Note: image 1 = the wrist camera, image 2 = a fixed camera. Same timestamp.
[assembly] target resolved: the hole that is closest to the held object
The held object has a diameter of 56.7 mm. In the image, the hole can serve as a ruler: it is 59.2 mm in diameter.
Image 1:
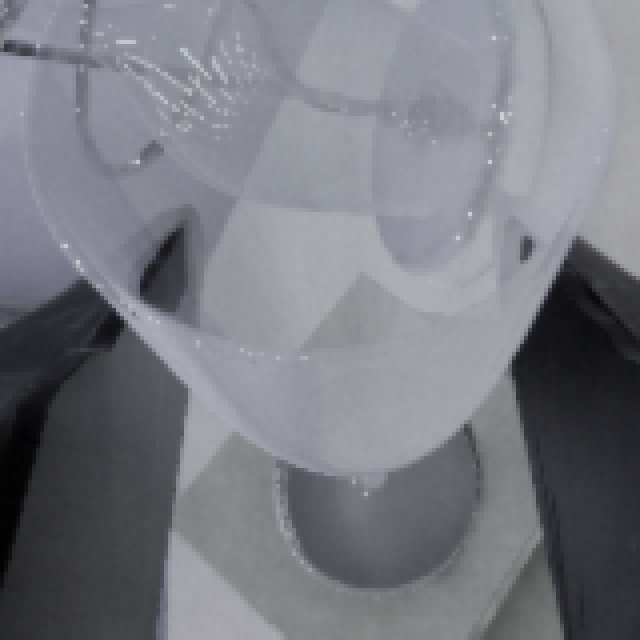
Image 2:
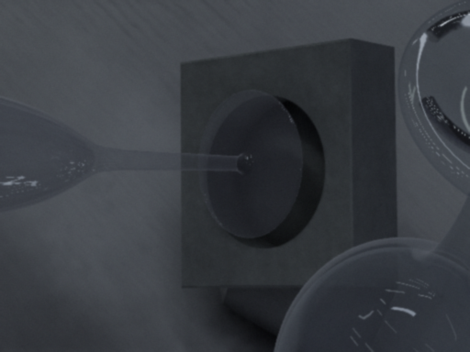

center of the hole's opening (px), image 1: (377, 470)
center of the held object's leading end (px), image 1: (375, 480)
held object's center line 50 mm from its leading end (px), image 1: (369, 439)
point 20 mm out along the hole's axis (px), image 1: (368, 453)
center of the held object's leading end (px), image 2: (250, 164)
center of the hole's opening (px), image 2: (264, 171)
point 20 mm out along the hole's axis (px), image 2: (229, 169)
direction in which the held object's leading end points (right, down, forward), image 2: [0.72, 0.02, 0.69]
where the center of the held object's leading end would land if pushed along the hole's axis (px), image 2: (259, 164)
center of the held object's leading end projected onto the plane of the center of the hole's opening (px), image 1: (377, 484)

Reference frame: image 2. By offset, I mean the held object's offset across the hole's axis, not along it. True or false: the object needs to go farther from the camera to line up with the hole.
False

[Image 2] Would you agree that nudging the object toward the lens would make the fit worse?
No

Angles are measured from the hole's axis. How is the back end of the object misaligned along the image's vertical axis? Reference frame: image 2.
Tilted down

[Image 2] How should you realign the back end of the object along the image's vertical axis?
Tilt it up

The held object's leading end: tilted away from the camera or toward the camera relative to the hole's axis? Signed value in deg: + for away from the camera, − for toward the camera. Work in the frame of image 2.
-5

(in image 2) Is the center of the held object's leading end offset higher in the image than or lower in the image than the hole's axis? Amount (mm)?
higher, 2.6 mm

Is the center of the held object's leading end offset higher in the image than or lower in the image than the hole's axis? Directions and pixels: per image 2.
higher
